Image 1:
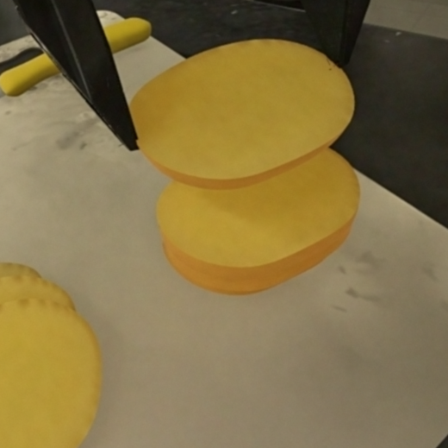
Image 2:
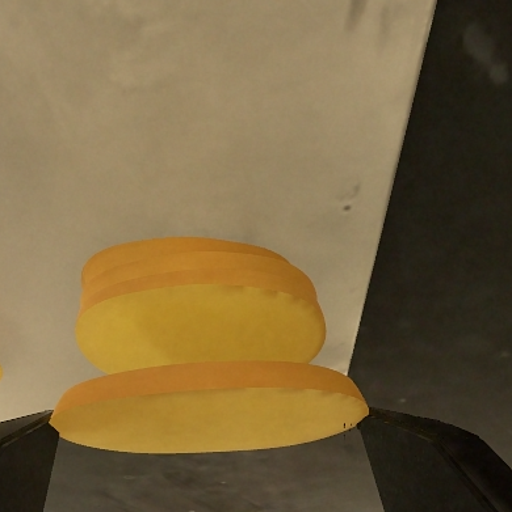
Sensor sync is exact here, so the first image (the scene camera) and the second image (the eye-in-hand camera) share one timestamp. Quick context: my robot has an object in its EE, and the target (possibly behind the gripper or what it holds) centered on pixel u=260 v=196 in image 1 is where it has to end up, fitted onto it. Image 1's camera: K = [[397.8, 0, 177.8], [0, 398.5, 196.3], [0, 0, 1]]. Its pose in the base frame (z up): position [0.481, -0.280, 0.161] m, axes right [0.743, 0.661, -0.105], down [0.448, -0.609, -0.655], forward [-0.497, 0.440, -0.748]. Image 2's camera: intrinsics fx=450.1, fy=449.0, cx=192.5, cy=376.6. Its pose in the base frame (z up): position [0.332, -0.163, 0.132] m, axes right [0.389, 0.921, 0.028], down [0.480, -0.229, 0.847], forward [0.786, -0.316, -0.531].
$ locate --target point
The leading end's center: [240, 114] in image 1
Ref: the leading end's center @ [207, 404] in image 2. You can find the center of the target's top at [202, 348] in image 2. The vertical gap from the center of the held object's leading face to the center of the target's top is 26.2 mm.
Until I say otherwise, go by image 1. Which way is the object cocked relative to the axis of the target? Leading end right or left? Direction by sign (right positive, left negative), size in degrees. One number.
-6
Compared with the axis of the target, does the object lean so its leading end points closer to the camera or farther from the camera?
farther
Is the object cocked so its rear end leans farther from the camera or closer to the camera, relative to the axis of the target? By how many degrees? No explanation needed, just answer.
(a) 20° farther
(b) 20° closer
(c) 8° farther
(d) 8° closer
d
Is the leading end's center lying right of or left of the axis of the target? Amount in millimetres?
left, 7 mm
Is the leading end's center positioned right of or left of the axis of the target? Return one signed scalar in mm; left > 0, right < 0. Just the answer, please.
7
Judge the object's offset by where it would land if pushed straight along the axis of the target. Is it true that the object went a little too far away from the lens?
Yes
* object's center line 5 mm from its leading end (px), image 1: [242, 103]
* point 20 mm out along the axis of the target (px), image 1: [263, 153]
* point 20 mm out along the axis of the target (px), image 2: [205, 408]
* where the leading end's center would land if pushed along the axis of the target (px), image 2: [203, 319]
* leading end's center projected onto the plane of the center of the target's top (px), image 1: [240, 172]
